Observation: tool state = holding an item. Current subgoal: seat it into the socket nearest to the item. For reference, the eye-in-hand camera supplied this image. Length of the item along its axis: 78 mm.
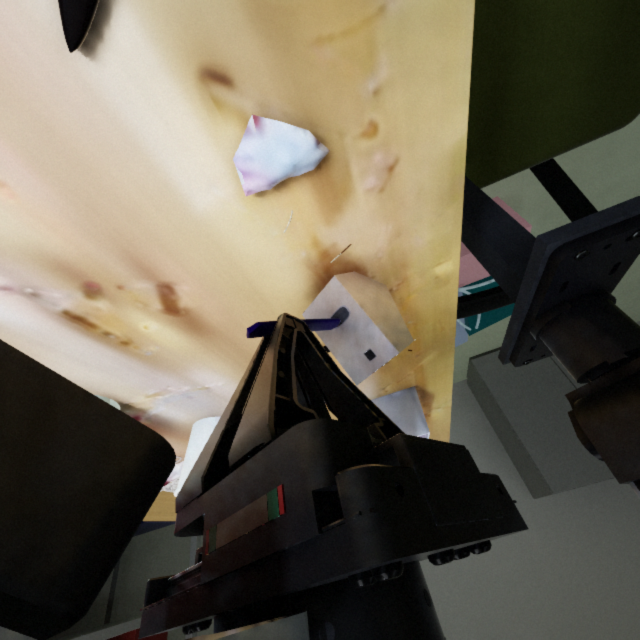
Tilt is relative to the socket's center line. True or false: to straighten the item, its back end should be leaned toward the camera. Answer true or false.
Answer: false
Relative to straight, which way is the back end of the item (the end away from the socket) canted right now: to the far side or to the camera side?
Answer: Camera side
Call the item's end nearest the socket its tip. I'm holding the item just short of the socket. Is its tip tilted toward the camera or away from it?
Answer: Away from the camera.
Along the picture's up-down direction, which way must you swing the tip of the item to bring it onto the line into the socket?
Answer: Upward
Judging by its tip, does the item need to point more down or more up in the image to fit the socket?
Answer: up
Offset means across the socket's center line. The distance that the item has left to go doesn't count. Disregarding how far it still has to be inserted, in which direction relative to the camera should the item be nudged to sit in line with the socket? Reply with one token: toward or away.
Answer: toward
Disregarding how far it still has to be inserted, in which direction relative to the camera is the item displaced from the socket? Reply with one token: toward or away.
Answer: away
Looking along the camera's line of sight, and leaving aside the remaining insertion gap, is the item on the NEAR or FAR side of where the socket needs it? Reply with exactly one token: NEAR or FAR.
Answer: FAR
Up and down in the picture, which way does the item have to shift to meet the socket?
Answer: Up
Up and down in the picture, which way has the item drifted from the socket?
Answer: Down
